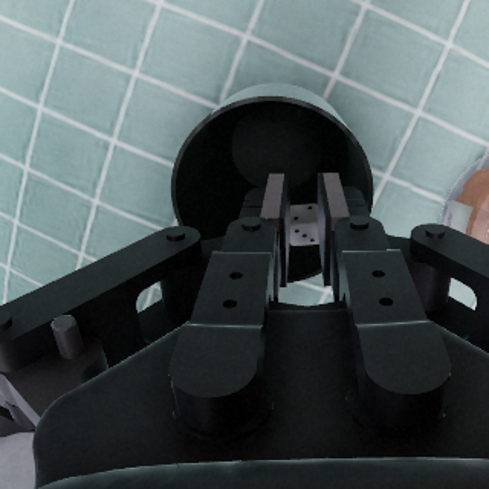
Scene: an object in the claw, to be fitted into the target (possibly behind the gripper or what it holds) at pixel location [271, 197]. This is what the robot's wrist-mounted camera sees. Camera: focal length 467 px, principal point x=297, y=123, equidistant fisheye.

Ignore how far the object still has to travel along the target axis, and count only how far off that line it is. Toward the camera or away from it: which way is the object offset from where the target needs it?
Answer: Away

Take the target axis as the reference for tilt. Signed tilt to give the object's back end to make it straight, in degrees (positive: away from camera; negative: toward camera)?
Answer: -17°

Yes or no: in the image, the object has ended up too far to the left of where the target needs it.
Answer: No
